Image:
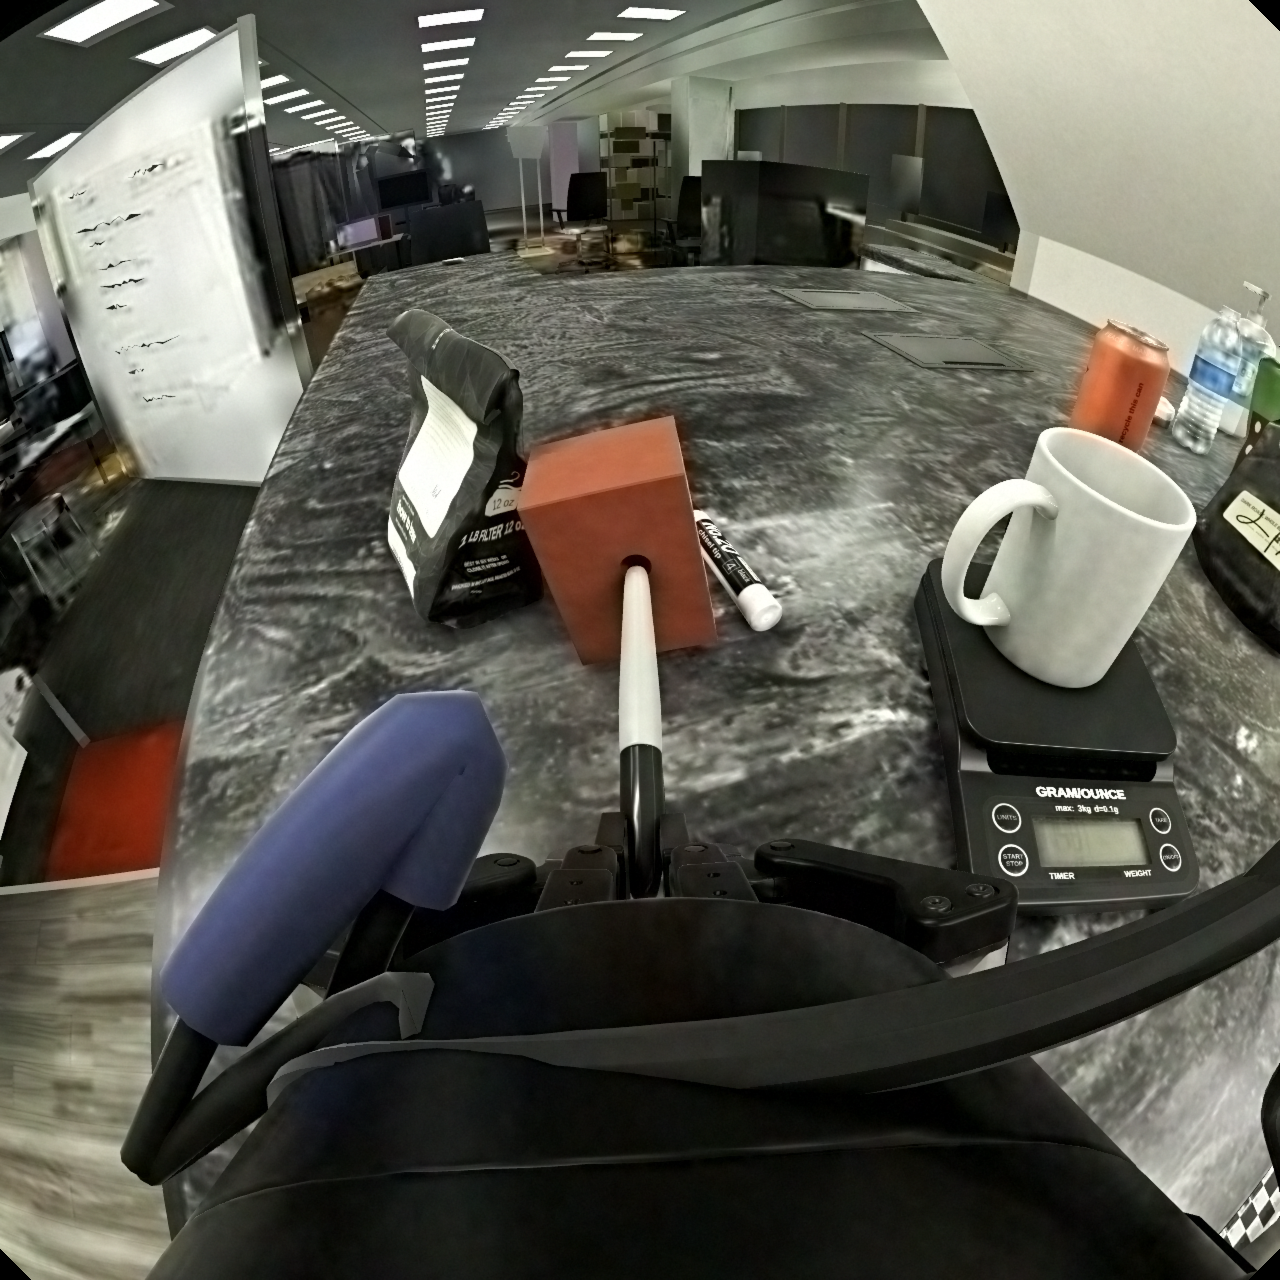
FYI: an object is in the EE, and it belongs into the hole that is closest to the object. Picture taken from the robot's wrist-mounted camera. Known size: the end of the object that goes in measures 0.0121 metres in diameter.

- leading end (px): [636, 570]
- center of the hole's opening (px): [635, 567]
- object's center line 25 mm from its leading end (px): [637, 613]
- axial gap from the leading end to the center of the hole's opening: 2 mm
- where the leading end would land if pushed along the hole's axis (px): [636, 567]
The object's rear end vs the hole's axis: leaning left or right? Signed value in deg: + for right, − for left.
-1
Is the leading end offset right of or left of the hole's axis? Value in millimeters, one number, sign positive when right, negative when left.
0
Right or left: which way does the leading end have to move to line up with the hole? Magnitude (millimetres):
0 mm
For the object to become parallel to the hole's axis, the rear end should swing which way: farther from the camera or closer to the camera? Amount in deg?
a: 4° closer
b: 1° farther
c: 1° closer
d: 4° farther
a
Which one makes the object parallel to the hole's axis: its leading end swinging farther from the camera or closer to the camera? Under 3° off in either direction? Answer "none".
farther
